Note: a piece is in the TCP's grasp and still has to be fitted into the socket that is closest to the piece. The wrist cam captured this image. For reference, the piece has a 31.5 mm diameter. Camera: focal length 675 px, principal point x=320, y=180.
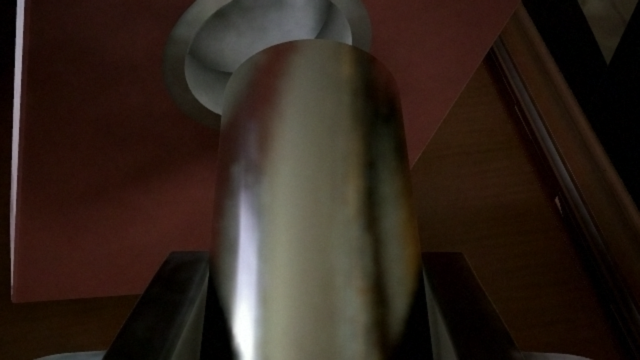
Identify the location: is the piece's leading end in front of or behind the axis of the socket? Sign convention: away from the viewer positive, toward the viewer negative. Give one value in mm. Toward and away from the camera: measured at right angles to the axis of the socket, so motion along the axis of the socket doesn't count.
-0.2

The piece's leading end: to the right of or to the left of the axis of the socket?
right

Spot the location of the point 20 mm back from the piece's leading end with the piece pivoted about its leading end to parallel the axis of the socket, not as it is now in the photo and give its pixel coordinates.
x=346, y=195

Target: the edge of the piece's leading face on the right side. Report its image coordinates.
x=399, y=91

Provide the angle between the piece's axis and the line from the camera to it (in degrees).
45.8

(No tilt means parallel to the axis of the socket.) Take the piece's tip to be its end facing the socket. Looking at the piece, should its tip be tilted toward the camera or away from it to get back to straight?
toward

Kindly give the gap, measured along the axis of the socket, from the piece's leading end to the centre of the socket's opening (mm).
15.3

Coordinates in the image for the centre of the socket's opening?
x=270, y=60

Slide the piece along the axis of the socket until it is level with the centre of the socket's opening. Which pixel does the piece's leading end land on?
x=290, y=51

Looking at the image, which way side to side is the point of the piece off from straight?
Right

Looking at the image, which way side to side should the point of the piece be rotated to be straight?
Left
